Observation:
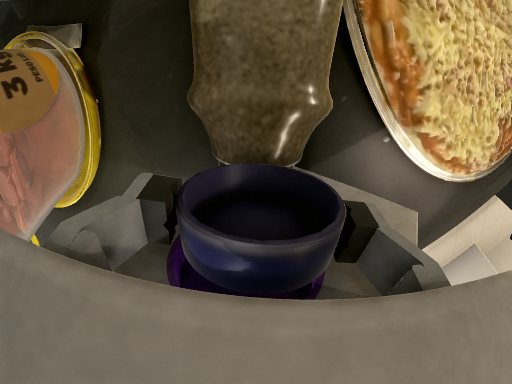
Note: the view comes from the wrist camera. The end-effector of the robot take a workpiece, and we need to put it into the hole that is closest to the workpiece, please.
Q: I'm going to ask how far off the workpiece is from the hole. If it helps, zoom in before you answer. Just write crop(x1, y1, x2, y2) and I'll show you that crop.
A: crop(110, 94, 400, 384)
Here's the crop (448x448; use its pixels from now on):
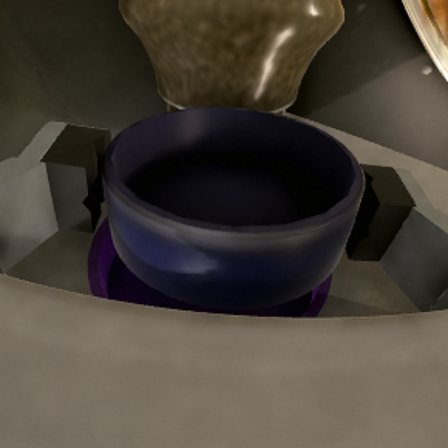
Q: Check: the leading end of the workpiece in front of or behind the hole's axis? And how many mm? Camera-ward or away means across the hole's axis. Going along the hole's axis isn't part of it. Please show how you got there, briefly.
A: Leading end at x=228, y=222, hole at x=210, y=249
Gap along the axis ≈ 11.2 mm
Pushed straight in, it lands at x=226, y=252
Its miss has a component of 2.0 px toward the viewer
Scale that way ≈ 2.8 px/mm
Offset = 2.0 / 2.8 = 0.7 mm
Final answer: In front, 0.7 mm
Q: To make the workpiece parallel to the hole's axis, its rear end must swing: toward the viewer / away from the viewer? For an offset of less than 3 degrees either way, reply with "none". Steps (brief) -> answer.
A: If it were straight, the workpiece would be seen about 45° from end-on
It's seen about 52° from end-on
Its rear end leans 52 - 45 = 7° away from the viewer, so its leading end points toward the viewer
Final answer: Toward
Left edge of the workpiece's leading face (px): x=117, y=214
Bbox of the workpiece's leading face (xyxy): [114, 167, 340, 314]
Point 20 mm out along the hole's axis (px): x=210, y=192
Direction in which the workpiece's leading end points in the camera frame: [-0.06, 0.89, 0.45]
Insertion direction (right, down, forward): [-0.04, 0.84, 0.54]
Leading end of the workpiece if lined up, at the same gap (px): x=210, y=220
